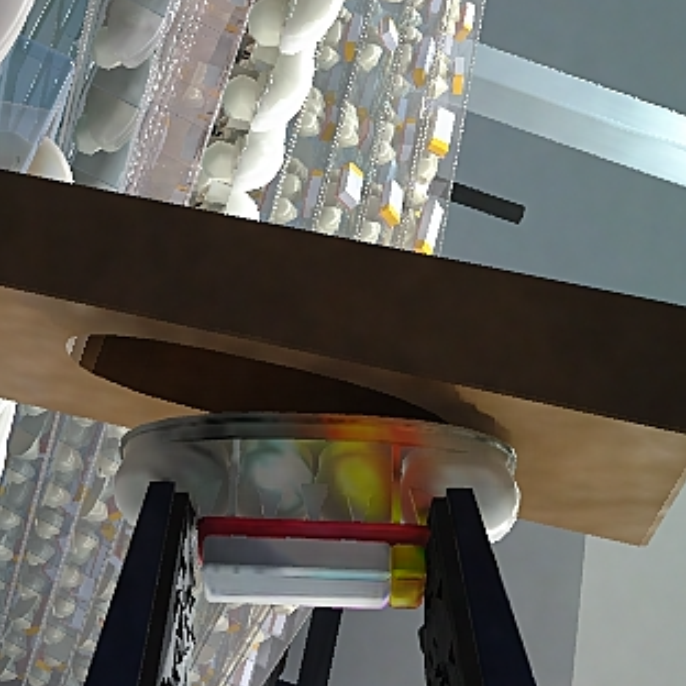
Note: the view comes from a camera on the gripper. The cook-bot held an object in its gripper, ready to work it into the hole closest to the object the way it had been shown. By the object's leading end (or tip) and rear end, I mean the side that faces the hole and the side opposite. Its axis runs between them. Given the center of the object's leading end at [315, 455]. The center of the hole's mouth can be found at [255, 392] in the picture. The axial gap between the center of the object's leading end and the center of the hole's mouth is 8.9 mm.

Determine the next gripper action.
Swing the object's rear end 10 deg left and 14 deg farther from the camera, pivoting on its leading end. Shift the object 11.6 mm left and 4.0 mm farther from the camera. Then slide it straight in.

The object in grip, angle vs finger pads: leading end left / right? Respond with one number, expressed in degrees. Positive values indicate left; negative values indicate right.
-1
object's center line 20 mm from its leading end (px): [312, 570]
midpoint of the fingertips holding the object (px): [308, 568]
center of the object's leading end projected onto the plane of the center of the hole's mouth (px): [330, 403]
